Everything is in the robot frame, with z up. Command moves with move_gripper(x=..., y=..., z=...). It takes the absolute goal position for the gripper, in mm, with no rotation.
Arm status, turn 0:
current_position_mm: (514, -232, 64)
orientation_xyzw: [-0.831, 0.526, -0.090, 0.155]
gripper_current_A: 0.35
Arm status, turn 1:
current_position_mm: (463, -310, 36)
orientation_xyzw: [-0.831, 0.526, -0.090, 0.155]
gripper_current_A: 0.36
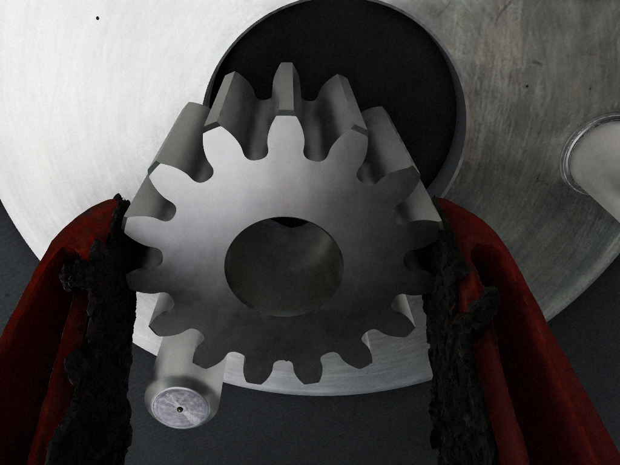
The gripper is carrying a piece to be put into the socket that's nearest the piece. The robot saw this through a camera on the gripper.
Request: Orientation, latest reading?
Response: [-0.831, 0.526, -0.090, 0.155]
